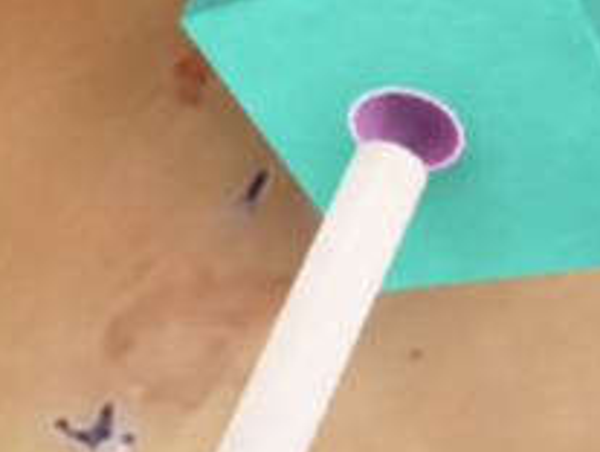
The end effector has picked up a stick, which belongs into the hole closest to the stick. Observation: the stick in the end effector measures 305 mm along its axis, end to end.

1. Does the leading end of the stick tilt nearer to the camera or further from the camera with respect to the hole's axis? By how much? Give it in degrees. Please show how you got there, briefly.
If it were straight, the stick would be seen about 51° from end-on
It's seen about 57° from end-on
Its tail end leans 57 - 51 = 6° further from the camera, so its leading end points nearer to the camera
Answer: 6° nearer
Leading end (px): [391, 164]
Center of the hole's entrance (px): [405, 130]
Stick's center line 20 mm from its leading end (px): [341, 283]
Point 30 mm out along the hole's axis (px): [338, 297]
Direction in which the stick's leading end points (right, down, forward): [0.39, -0.88, 0.27]
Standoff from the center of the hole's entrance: 6.9 mm
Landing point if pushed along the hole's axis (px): [405, 127]
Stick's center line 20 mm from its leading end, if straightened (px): [346, 277]
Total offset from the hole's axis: 0.6 mm
